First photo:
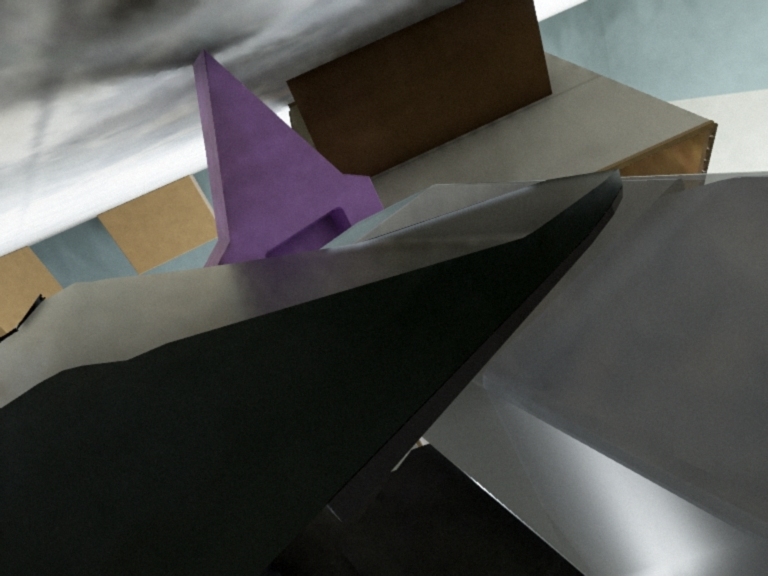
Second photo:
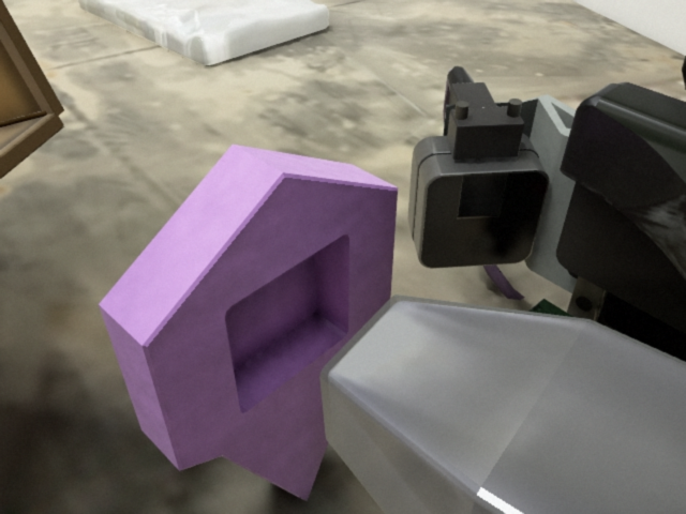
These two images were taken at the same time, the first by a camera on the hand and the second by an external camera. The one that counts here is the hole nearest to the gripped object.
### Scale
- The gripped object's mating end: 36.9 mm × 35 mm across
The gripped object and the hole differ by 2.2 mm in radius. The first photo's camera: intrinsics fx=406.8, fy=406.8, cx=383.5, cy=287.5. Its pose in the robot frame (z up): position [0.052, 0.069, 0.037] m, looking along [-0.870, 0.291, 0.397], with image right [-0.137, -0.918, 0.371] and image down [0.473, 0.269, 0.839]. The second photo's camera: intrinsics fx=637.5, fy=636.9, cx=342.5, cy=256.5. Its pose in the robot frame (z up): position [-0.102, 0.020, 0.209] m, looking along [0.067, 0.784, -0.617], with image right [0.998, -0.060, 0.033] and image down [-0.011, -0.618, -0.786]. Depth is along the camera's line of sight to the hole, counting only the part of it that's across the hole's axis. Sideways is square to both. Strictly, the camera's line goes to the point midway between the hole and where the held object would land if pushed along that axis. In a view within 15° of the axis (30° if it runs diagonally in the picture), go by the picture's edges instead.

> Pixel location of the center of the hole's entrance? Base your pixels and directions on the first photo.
[325, 267]

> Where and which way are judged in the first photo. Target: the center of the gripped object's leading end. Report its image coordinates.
[347, 272]

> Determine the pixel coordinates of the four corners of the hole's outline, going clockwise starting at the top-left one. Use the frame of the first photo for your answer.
[262, 254], [340, 204], [377, 278], [310, 330]

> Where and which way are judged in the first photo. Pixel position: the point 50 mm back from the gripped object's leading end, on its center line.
[422, 300]

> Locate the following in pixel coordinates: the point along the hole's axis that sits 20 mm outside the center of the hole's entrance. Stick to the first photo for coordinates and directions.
[349, 271]

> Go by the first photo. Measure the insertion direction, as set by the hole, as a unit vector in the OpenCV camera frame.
[-0.59, -0.12, 0.80]

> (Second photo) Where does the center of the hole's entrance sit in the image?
[294, 324]

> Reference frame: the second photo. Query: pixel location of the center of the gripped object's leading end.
[361, 367]

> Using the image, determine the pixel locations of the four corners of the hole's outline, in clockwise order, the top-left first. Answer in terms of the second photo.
[223, 311], [349, 231], [348, 334], [241, 416]

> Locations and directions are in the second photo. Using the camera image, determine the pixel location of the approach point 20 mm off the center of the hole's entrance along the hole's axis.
[349, 365]

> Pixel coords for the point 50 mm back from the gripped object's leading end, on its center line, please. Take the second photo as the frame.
[551, 478]

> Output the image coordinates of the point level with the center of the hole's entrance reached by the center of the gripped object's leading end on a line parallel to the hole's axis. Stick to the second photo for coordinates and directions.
[300, 322]

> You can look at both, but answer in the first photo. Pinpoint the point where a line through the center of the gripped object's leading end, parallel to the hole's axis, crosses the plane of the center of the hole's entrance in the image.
[321, 268]

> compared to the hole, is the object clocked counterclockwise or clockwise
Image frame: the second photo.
counterclockwise

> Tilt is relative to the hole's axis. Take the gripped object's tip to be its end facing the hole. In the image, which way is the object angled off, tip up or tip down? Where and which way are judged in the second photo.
Tip down

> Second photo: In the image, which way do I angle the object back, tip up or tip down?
Tip up

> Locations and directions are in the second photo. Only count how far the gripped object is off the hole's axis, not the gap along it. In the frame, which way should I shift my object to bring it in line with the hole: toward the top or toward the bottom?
bottom

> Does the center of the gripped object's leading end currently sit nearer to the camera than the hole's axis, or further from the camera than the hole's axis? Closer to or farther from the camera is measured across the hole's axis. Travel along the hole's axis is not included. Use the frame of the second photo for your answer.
Further

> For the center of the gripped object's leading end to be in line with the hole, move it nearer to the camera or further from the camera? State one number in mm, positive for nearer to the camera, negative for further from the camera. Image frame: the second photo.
2

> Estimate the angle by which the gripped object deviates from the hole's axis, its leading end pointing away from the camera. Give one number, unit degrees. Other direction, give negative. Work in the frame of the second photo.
-3

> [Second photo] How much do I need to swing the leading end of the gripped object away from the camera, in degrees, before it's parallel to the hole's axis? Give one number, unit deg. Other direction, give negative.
3

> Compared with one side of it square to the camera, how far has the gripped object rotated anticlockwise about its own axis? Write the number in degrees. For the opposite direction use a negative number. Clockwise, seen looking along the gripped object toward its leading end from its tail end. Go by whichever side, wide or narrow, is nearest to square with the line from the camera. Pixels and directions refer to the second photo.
-32

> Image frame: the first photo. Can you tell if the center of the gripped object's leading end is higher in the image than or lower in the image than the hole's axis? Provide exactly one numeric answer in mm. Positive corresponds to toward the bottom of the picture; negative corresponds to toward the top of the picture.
1

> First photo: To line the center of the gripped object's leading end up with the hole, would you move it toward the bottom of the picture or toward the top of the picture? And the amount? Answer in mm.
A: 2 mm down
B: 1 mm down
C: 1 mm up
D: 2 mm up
C
